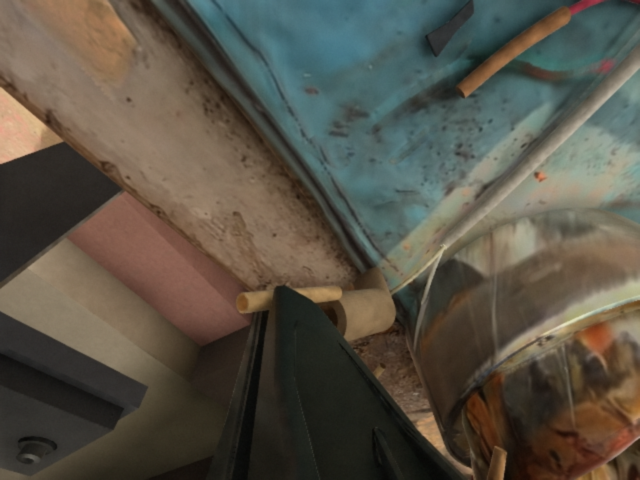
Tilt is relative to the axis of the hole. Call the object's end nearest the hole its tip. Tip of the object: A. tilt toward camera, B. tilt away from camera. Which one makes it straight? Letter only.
A
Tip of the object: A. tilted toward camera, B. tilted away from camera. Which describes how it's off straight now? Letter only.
B
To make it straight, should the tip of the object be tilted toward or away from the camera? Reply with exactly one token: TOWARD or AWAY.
TOWARD
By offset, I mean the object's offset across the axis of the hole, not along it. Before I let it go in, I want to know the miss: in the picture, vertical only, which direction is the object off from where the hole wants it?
Up
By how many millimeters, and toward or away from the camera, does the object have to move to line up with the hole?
7 mm away from the camera.
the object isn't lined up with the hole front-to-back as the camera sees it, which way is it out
forward, toward the camera
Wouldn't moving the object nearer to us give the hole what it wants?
No
